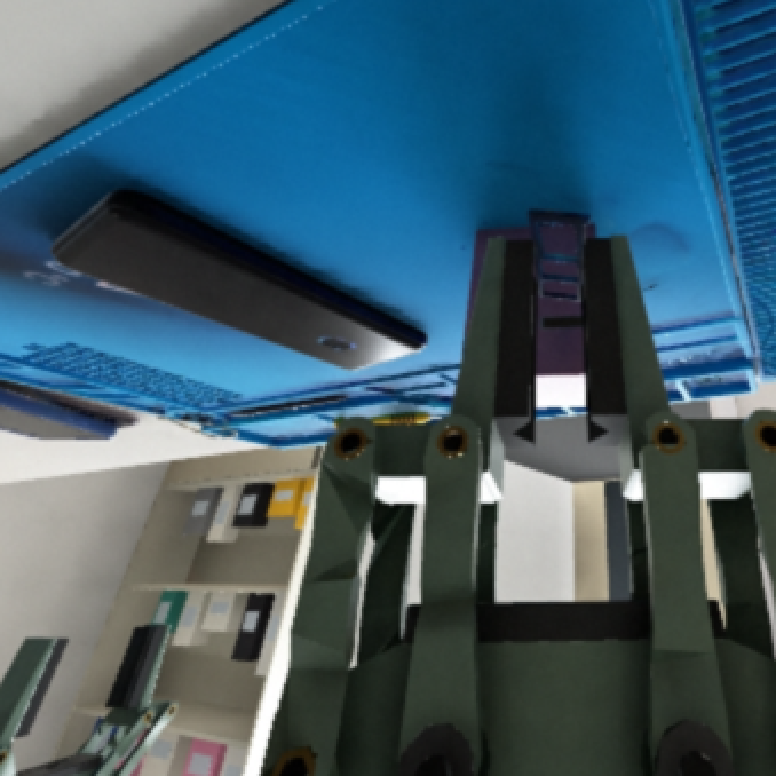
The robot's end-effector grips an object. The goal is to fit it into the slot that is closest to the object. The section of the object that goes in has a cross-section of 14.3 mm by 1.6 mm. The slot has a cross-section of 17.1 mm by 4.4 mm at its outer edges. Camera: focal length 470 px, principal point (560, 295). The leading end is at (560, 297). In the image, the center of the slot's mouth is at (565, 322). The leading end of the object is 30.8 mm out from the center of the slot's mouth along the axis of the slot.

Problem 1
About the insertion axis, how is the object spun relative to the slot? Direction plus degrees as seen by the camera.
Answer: CW 9°
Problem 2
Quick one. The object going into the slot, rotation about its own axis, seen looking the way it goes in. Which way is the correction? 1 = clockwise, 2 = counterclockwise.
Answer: 2
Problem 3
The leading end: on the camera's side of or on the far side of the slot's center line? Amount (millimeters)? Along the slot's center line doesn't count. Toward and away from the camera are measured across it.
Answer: 6.9 mm to the camera's side
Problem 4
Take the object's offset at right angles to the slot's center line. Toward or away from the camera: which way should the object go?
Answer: Away from the camera
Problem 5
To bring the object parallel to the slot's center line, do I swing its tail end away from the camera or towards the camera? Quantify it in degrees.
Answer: 4° towards
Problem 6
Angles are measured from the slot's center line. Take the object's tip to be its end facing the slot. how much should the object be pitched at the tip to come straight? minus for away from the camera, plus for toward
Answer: -4°
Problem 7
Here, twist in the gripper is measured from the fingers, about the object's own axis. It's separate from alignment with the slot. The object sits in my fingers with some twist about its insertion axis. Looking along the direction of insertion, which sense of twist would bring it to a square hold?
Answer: Counterclockwise
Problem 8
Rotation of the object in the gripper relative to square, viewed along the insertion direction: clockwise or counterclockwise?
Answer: Clockwise
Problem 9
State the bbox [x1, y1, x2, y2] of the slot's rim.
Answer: [543, 315, 588, 328]
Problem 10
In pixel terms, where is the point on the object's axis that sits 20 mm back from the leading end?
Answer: (557, 257)
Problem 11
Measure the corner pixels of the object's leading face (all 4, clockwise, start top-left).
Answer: (539, 292), (582, 297), (582, 301), (538, 297)
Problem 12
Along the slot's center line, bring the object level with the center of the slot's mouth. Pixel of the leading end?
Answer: (568, 338)
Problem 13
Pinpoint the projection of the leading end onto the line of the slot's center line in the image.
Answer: (557, 279)
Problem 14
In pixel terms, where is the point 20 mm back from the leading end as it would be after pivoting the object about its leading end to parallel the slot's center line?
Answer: (554, 261)
